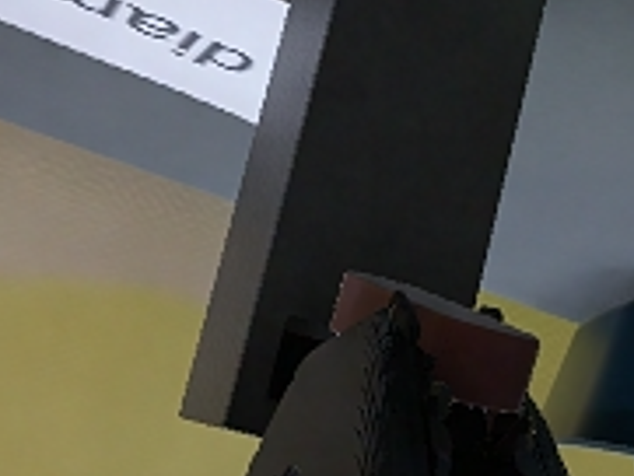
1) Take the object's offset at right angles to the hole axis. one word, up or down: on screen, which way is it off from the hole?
up
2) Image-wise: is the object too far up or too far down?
Too far up
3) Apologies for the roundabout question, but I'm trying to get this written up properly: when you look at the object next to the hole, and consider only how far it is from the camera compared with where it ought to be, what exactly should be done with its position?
Move it farther from the camera
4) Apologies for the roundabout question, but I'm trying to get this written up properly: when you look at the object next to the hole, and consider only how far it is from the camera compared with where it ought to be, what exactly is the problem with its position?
It's too close to the camera
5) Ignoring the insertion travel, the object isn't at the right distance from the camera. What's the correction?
Move it farther from the camera.
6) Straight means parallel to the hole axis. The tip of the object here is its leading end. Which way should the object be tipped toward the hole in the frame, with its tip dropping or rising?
dropping
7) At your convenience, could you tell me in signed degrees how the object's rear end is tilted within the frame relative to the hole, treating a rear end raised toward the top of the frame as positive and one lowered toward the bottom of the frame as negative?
-13°
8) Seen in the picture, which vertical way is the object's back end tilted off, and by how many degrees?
Down, 13°
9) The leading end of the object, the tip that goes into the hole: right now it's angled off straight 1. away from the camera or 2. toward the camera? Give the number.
1
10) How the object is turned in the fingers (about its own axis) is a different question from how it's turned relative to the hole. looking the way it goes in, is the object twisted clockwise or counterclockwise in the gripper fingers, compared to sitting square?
counterclockwise
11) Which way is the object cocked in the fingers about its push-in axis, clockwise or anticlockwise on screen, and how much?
anticlockwise, 7°
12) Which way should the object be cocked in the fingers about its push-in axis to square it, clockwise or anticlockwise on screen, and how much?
clockwise, 7°
